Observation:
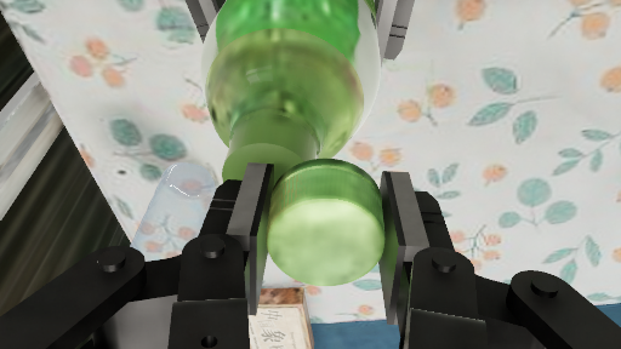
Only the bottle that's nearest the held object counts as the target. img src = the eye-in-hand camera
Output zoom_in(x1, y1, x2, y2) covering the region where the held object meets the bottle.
zoom_in(160, 9, 500, 349)
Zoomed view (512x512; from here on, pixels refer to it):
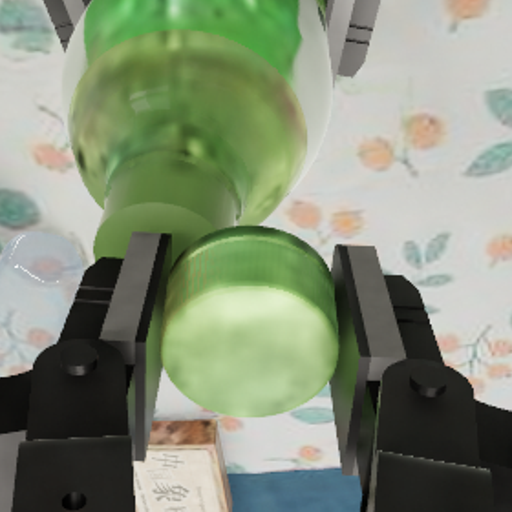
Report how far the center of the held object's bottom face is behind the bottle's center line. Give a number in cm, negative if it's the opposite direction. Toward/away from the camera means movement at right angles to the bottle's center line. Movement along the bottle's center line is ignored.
0.13
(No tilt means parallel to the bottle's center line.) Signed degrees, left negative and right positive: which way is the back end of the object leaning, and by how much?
+2°
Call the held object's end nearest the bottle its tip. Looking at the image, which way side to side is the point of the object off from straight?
Left
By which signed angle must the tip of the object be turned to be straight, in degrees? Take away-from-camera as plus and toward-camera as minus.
-6°
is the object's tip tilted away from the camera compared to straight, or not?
yes
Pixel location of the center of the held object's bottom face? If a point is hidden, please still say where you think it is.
(250, 295)
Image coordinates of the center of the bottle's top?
(161, 258)
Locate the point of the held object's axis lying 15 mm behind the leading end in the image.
(249, 349)
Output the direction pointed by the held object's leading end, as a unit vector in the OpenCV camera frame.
[0.03, -0.56, 0.83]
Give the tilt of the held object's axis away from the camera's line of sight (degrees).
37°
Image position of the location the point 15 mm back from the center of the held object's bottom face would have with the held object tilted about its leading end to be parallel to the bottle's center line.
(244, 355)
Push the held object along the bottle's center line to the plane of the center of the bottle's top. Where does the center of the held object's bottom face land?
(252, 278)
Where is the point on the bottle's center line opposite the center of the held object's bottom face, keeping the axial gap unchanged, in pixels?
(157, 274)
